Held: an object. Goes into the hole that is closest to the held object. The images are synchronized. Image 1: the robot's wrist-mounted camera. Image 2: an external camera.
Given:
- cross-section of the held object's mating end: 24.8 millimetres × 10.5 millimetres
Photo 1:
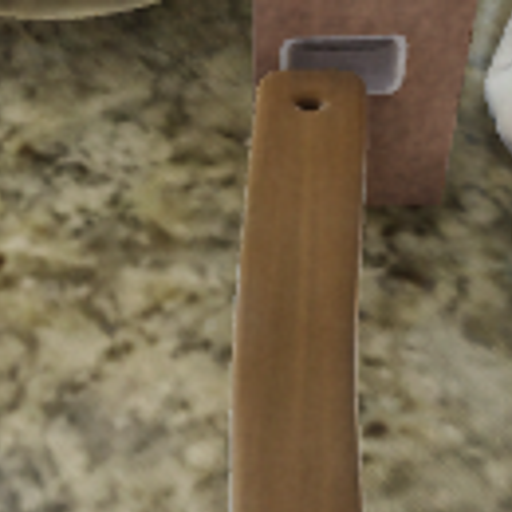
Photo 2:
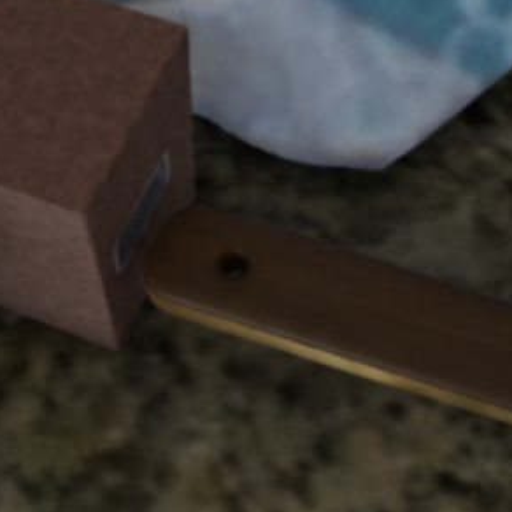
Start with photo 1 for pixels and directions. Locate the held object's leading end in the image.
(311, 88)
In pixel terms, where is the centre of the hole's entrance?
(342, 66)
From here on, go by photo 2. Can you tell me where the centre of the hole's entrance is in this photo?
(143, 211)
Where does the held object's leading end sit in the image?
(155, 249)
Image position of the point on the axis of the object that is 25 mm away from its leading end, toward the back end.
(260, 282)
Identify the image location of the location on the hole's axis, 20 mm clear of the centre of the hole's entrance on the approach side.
(225, 241)
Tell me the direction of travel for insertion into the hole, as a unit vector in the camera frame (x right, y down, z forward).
[-0.93, -0.33, 0.19]
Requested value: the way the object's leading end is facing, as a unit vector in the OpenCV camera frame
[-0.91, -0.28, 0.29]
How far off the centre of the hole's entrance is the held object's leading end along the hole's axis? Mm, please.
6 mm
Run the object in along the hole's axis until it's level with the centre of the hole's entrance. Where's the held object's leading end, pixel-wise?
(130, 240)
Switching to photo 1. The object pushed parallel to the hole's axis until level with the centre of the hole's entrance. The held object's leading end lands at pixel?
(311, 73)
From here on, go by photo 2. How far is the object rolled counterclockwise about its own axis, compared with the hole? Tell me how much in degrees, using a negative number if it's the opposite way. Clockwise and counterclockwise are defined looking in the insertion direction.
-1
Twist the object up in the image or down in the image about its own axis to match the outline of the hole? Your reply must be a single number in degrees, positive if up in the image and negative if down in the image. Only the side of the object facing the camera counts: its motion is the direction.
-1
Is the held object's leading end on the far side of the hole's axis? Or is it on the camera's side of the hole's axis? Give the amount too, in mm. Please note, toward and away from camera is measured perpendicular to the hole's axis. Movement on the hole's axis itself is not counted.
2 mm to the camera's side
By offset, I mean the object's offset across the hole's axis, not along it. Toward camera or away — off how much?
2 mm toward the camera.
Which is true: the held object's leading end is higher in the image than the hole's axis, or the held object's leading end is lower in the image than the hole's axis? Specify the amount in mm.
7 mm lower
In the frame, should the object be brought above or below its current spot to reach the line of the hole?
Above
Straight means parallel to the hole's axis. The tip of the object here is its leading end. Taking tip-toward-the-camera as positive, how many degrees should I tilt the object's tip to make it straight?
6 degrees
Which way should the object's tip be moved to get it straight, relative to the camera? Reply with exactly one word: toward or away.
toward
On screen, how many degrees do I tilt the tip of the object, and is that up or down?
2°, up
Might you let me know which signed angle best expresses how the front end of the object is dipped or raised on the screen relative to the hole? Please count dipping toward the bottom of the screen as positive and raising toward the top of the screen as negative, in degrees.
+2°
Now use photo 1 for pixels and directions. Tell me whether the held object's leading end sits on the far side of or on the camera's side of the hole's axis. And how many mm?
1 mm to the far side
